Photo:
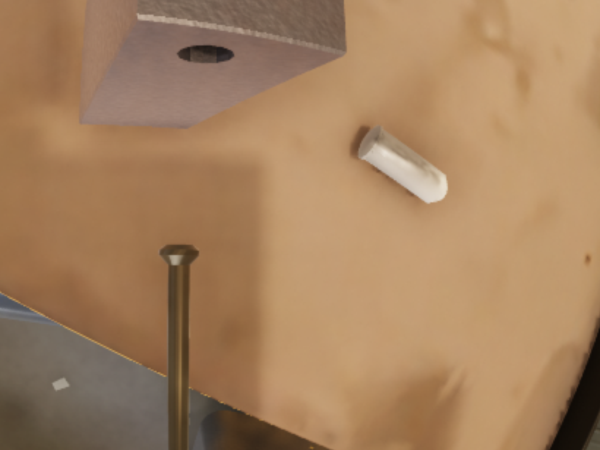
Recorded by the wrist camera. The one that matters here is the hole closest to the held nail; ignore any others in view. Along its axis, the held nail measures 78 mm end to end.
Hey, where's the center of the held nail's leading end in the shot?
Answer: [179, 244]
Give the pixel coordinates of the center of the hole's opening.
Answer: [205, 54]
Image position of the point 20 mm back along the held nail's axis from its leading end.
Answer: [178, 412]
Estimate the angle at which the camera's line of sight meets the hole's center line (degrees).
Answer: 71°
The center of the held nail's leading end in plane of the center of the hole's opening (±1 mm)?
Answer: no
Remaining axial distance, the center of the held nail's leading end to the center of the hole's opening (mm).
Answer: 24.1 mm
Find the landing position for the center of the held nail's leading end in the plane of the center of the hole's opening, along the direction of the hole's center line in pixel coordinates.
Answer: [182, 44]
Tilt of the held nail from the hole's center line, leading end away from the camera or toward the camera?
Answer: away
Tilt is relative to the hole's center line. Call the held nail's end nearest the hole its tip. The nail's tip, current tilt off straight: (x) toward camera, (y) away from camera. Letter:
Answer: y
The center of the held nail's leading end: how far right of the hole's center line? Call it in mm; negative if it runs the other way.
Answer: -2.8
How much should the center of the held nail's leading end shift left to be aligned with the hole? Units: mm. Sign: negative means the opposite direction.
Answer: -2.8
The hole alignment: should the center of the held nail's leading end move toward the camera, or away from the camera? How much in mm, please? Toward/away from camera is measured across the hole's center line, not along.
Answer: away, 3.6 mm
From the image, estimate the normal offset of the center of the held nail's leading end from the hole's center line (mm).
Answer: 4.6 mm
